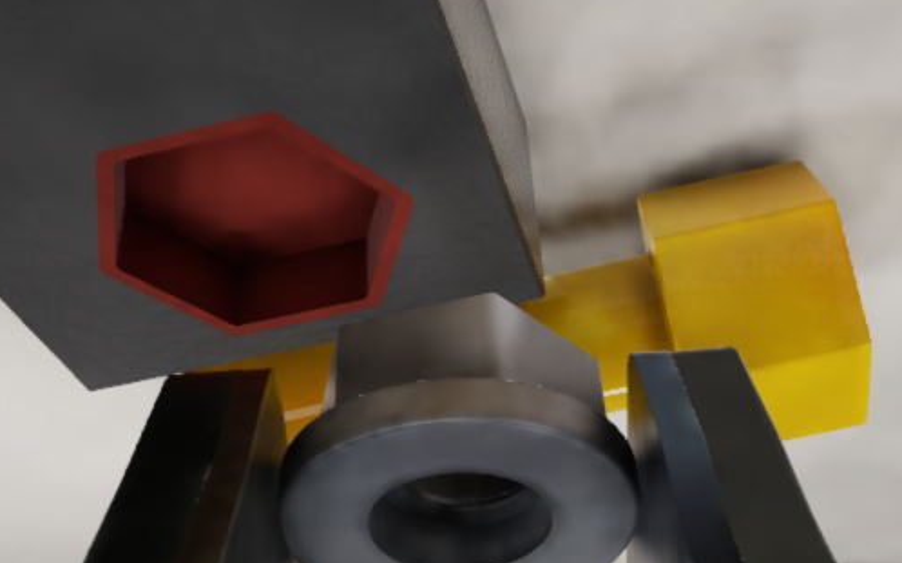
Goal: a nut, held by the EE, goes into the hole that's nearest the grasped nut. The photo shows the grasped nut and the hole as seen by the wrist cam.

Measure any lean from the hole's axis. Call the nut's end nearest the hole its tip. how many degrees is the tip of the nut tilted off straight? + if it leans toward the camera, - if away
-5°

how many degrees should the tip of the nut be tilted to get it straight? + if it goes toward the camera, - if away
+5°

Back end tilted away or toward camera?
toward

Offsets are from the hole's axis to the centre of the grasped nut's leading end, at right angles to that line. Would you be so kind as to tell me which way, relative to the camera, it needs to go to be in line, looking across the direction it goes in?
Away from the camera

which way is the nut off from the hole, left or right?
right

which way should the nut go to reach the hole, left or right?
left
